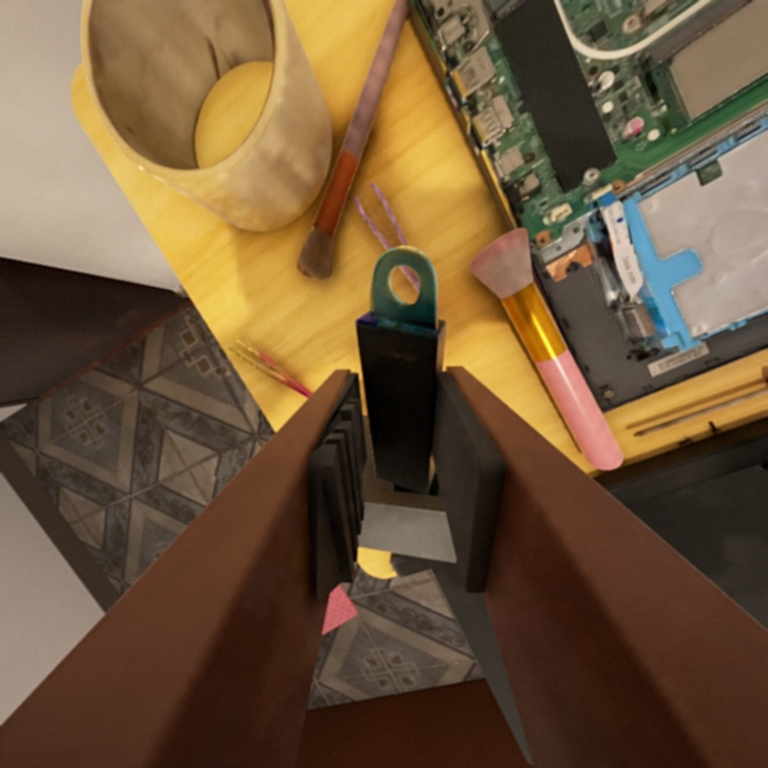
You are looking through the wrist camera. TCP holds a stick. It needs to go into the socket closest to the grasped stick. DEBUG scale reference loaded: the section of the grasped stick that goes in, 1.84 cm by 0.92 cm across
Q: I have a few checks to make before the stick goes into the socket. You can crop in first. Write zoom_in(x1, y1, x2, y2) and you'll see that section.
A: zoom_in(180, 210, 540, 570)
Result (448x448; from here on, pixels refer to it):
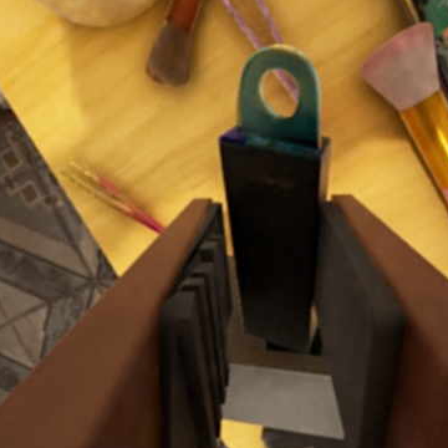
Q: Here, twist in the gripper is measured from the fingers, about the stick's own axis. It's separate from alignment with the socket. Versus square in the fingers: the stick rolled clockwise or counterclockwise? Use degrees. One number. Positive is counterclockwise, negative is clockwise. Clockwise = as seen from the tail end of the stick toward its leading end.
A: -21
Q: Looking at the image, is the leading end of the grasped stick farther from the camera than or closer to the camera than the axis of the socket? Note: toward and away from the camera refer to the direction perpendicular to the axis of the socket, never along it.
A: closer
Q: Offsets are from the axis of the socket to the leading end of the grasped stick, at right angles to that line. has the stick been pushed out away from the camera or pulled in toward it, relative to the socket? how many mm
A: pulled in toward the camera, 6.4 mm
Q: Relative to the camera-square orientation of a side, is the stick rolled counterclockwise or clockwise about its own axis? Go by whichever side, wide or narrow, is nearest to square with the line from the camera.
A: clockwise
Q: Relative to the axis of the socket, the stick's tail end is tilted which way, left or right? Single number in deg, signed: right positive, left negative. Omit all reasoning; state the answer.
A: 0
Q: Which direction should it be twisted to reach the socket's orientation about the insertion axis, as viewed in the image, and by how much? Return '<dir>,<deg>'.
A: counterclockwise,13
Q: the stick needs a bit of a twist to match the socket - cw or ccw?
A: ccw
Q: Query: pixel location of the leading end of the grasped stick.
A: (279, 330)
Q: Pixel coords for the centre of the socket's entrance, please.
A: (292, 338)
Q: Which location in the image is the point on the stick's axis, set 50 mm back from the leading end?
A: (279, 158)
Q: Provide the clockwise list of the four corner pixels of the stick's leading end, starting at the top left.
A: (255, 308), (316, 326), (308, 356), (242, 334)
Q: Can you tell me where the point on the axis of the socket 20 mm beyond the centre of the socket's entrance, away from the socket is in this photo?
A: (293, 293)
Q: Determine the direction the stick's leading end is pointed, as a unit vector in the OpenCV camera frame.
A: [0.05, 0.83, 0.55]
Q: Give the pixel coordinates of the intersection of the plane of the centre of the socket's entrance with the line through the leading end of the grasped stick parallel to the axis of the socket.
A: (280, 356)
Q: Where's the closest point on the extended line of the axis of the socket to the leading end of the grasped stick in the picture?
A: (293, 312)
